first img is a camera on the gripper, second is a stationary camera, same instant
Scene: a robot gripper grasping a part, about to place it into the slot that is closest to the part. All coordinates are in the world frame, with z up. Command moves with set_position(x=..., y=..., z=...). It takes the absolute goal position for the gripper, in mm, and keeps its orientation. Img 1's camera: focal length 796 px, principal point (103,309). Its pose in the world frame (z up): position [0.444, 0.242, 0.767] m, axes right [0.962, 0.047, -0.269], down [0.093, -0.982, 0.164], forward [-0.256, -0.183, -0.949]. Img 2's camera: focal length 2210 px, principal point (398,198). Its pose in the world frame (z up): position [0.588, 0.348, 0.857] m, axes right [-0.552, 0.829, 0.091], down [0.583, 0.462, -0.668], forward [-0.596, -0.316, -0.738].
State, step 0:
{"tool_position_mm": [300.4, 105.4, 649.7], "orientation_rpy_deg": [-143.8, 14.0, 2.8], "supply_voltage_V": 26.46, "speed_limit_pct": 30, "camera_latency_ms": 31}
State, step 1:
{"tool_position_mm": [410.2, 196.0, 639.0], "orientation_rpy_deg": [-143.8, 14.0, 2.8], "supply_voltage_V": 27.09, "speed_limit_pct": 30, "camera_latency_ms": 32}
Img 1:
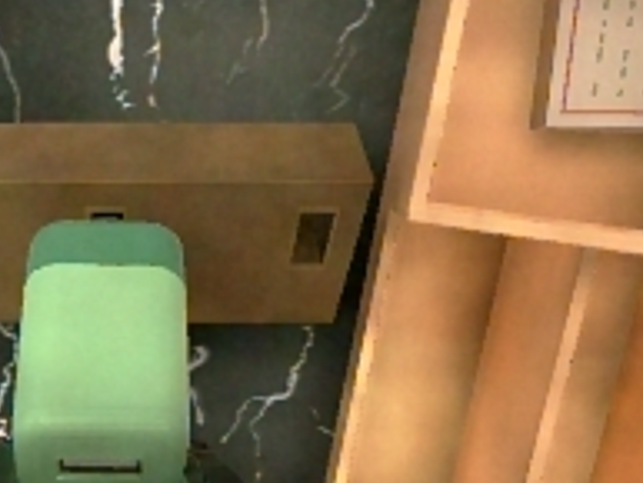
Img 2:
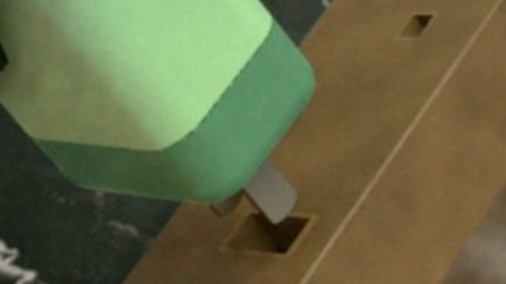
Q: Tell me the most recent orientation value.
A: [-143.8, 14.0, 2.8]

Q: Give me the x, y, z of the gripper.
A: [410.2, 196.0, 639.0]

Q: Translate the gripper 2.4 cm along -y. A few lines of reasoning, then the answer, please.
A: Now at [410.2, 196.0, 639.0]
Move by [0.0, -24.0, 0.0]
x: 410.2 + 0.0 = 410.2
y: 196.0 - 24.0 = 172.0
z: 639.0 + 0.0 = 639.0
Answer: set_position(x=410.2, y=172.0, z=639.0)
